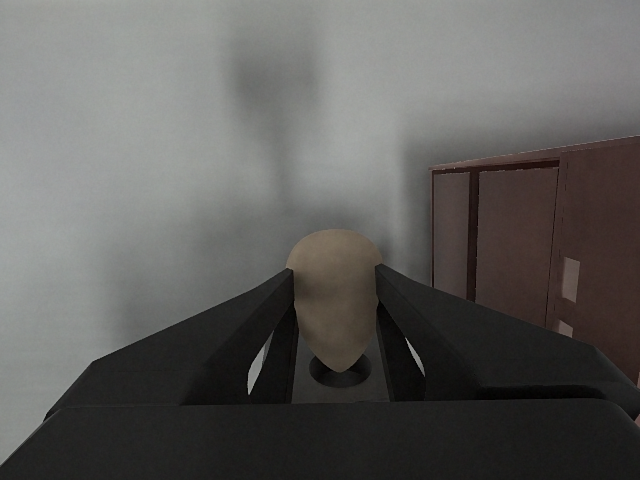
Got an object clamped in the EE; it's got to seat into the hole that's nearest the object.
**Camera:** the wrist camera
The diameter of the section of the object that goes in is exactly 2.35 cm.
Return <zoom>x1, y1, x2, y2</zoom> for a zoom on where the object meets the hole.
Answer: <zoom>220, 170, 470, 420</zoom>
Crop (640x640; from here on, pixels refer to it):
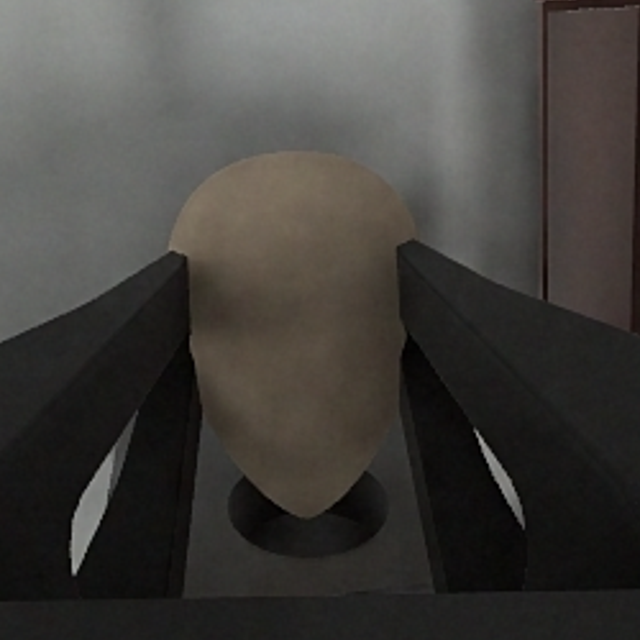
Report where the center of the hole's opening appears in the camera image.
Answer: x=307, y=501
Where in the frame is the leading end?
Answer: x=306, y=517
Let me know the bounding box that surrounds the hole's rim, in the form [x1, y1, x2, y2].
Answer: [227, 455, 388, 557]
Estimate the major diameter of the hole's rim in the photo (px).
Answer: 161
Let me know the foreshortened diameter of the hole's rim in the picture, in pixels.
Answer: 102
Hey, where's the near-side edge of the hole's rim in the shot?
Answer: x=310, y=558
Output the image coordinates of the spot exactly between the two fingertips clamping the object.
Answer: x=293, y=274
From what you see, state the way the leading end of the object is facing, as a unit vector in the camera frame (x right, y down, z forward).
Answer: [0.05, 1.00, 0.02]
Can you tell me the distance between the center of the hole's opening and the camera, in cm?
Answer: 13.1 cm
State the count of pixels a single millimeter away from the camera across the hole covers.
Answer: 3.9
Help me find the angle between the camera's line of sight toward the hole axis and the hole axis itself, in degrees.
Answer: 55
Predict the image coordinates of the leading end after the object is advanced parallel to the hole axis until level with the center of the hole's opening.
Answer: x=307, y=523
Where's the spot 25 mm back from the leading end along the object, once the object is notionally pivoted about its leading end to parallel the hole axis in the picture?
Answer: x=300, y=368
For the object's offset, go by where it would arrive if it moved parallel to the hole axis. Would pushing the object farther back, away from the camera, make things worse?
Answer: No
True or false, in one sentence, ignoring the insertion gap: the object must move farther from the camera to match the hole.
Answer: True, it must move farther from the camera.
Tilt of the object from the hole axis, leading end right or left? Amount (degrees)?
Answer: 0°
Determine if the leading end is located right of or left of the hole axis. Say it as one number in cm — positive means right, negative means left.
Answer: 0.0
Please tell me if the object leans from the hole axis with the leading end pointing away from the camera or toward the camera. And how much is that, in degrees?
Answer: 11° toward
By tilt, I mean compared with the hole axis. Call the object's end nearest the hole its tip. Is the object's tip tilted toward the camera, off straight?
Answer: Yes.
